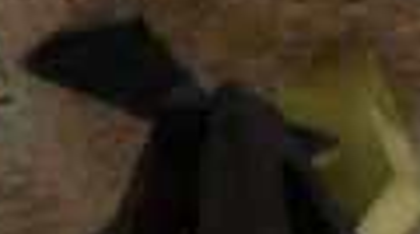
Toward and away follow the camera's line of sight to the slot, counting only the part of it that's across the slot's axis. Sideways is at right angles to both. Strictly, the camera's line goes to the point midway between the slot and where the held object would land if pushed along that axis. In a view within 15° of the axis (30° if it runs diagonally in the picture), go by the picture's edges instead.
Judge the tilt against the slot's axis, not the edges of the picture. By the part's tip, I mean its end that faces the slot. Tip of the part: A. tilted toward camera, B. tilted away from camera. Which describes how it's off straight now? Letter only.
A
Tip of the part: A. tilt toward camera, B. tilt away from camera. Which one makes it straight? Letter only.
B
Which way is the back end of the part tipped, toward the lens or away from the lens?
Away from the lens
